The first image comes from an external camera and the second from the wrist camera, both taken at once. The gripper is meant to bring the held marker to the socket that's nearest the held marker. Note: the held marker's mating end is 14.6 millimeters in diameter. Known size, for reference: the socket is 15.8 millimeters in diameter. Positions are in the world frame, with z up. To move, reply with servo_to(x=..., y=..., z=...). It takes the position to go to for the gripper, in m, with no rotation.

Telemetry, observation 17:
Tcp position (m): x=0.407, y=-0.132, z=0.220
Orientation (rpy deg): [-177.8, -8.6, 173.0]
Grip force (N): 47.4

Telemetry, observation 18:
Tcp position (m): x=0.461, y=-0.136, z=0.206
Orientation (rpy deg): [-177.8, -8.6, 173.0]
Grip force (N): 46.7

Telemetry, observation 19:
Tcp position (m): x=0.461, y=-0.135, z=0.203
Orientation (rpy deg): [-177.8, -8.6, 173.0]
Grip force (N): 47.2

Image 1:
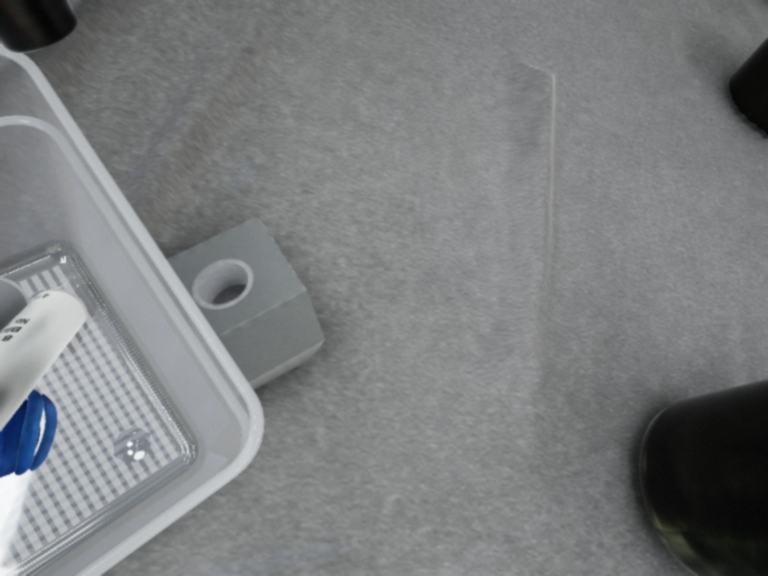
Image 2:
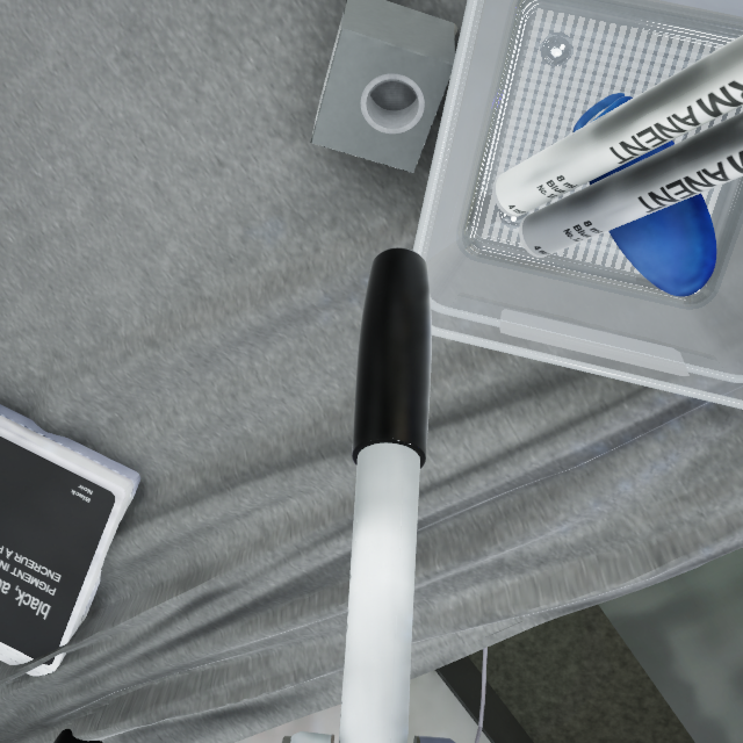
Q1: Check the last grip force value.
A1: 47.2 N
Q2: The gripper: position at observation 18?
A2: x=0.461, y=-0.136, z=0.206
